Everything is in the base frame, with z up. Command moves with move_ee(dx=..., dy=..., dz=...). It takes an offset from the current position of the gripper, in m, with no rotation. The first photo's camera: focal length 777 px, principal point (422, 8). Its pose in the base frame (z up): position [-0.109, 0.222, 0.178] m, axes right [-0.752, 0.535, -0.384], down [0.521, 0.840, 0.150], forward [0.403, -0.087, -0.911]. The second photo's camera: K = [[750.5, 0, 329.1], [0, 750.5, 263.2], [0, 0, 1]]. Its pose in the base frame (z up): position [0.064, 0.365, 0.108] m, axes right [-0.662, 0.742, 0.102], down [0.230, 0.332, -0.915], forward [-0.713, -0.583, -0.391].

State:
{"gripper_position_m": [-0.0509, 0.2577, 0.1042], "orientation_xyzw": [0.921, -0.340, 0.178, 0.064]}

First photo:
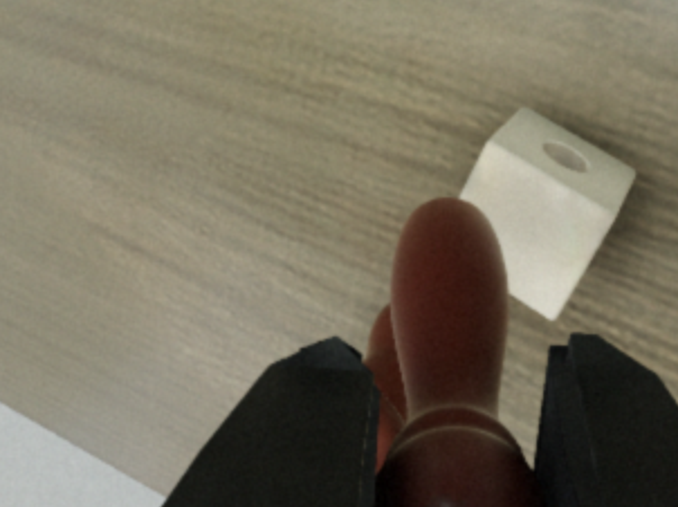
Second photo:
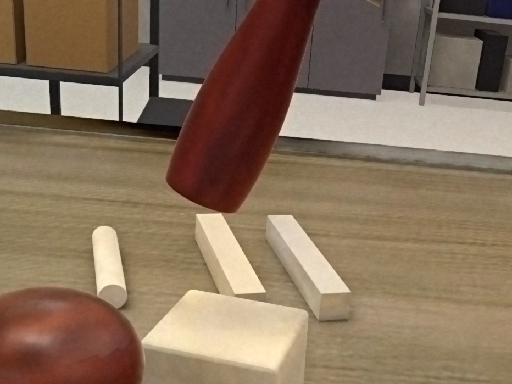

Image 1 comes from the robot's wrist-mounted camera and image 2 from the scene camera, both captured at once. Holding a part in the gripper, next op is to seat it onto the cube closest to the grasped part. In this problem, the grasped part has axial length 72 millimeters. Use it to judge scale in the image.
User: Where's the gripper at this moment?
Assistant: [-0.0509, 0.2577, 0.1042]
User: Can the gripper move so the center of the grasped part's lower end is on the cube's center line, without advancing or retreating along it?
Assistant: move_ee(dx=0.0001, dy=0.0110, dz=0.0000)
